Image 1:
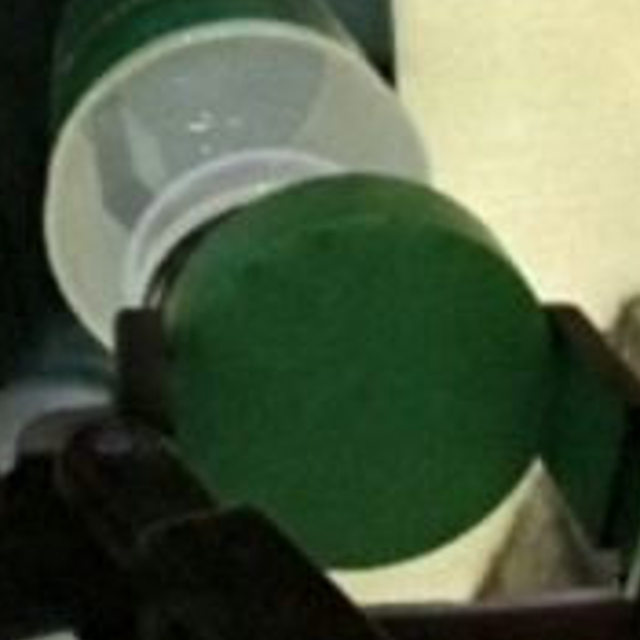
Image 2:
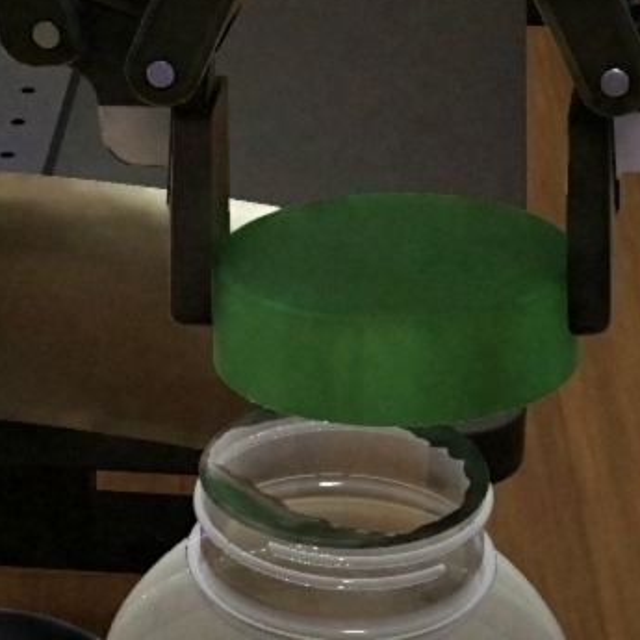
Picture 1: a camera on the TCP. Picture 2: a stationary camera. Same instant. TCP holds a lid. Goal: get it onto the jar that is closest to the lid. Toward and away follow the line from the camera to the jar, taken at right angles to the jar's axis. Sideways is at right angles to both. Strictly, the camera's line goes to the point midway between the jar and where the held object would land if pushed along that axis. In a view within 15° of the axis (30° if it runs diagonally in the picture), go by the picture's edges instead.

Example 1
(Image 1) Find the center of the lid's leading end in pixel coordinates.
(345, 354)
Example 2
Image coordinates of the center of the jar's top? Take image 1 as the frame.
(277, 326)
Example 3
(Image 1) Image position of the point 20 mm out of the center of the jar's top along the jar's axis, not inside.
(297, 392)
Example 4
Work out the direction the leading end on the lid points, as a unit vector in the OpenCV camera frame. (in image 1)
[0.00, -0.42, 0.91]
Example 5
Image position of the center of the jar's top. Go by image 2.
(343, 467)
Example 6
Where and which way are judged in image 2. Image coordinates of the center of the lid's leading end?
(396, 354)
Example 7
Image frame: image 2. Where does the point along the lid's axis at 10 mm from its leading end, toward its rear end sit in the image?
(395, 298)
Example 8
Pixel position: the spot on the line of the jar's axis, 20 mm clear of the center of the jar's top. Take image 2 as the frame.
(346, 362)
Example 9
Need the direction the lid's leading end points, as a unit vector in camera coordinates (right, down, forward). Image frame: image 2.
[0.04, 0.94, 0.34]
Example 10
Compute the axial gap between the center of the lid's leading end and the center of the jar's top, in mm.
18.8
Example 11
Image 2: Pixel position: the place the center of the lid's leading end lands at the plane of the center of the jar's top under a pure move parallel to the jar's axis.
(392, 452)
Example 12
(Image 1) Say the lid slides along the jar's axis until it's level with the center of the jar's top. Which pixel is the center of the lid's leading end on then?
(322, 294)
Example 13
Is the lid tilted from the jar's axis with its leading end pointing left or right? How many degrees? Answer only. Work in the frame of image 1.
1 degree right
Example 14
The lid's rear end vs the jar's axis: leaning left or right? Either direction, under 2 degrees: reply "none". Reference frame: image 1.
none
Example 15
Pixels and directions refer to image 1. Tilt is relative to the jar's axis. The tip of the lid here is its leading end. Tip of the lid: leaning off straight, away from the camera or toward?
Away
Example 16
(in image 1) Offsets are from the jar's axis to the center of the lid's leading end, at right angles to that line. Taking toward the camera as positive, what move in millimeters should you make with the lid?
-3.0 mm
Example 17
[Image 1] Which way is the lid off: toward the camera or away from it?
Toward the camera, 3.0 mm.
